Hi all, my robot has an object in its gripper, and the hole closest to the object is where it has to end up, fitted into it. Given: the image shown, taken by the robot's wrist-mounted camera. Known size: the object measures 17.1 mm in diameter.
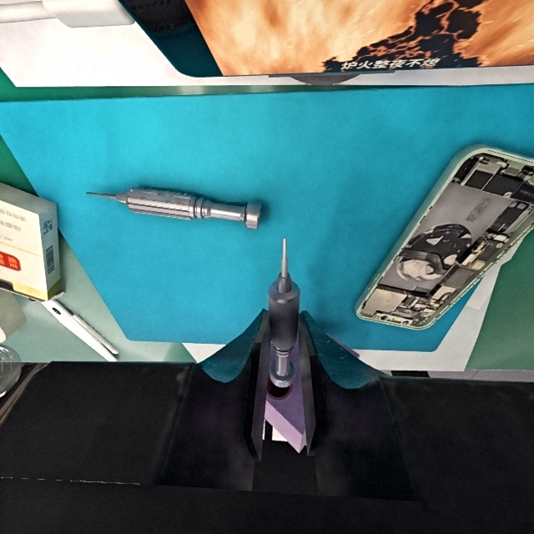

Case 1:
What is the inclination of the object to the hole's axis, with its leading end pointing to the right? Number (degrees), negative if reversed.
0.0

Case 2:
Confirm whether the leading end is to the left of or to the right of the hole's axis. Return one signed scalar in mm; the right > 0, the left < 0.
3.3

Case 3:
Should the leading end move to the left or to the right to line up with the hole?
left
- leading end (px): (282, 375)
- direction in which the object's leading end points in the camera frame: [0.03, 0.77, 0.63]
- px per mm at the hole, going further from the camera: 1.3
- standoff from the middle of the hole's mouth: 17.8 mm
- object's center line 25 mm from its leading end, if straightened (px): (282, 355)
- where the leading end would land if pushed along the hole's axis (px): (282, 387)
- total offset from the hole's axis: 3.9 mm
